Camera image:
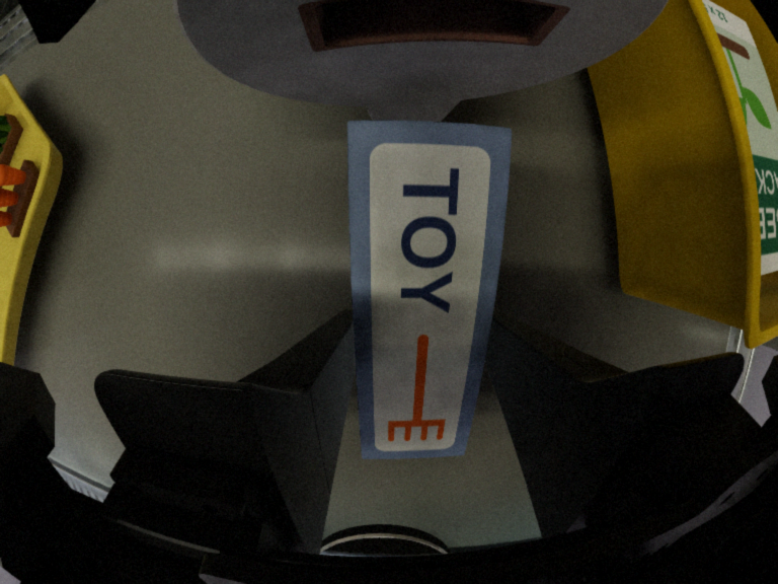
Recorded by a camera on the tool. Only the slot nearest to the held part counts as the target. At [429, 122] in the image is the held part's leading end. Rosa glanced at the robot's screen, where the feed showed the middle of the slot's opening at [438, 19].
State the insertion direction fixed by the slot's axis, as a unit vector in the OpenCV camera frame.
[-0.12, -0.98, -0.14]

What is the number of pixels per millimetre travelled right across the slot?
5.1

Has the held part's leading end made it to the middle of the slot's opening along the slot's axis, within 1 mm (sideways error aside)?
no

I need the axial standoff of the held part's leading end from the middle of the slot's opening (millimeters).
12.8

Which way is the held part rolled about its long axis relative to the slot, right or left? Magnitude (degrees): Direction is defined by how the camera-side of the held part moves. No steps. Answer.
1 degree left

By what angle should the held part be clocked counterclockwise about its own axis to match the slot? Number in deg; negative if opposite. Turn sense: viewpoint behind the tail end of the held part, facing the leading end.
-1

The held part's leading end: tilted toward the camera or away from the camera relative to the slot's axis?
toward

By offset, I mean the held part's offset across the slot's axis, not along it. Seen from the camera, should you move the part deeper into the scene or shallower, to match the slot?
Shallower

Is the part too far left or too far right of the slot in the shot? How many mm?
Left, 6.0 mm

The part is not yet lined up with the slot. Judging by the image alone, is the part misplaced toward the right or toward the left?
Toward the left
